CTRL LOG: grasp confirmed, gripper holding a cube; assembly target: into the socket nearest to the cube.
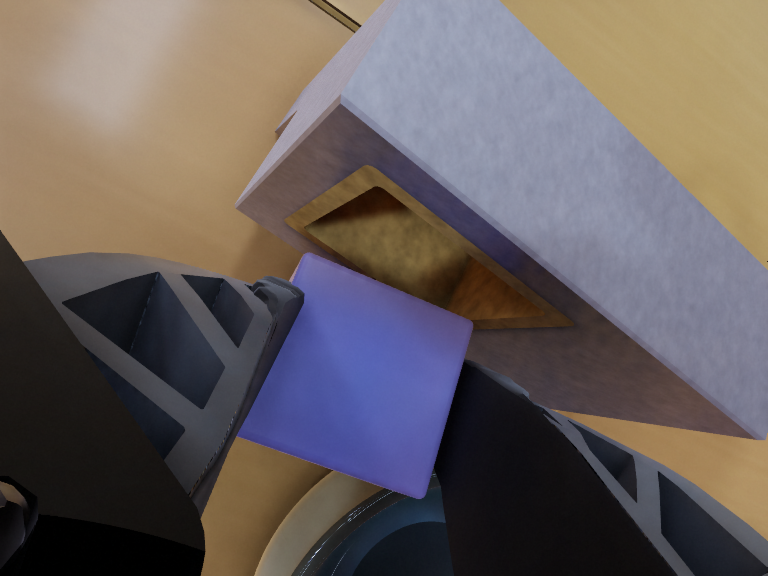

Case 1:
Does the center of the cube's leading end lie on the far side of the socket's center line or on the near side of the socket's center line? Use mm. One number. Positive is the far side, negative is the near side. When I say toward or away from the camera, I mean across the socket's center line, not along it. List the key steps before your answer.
Leading end at [370, 304], socket at [414, 267]
Gap along the axis ≈ 4.9 mm
Pushed straight in, it lands at [382, 281]
Its miss has a component of 26.9 px to the far side
Scale that way ≈ 1.96 px/mm
Offset = 26.9 / 1.96 = 13.7 mm
Final answer: +13.7
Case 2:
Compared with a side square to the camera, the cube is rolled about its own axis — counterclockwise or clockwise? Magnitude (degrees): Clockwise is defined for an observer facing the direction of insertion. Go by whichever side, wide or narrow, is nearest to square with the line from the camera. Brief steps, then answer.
Across its leading end, its midline runs from [292, 272] to [443, 334]
Square to the camera, that would run from [292, 276] to [447, 331]
So it's rolled about 11° clockwise
Final answer: Clockwise, 11 deg
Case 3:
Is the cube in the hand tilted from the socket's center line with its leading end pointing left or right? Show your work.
Leading end at [370, 304]
20 mm back along its center line: [332, 411]
If it were straight, that would be at [316, 404]
The difference has a component of 17.5 px right
At about 5.93 px/mm, that's 17.5 / 5.93 = 3.0 mm
Its tail end leans asin(3.0 / 20) = 9° that way, so its leading end points left
Final answer: Left
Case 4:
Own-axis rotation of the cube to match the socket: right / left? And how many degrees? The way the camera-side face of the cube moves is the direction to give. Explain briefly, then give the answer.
Across its leading end, its midline runs from [292, 272] to [443, 334]
Matched to the socket, that would run from [297, 268] to [435, 336]
So it's rolled about 12° left
Final answer: Right, 12 deg
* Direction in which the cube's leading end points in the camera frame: [0.31, -0.89, 0.32]
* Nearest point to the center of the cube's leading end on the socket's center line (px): [400, 293]
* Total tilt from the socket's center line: 9 deg
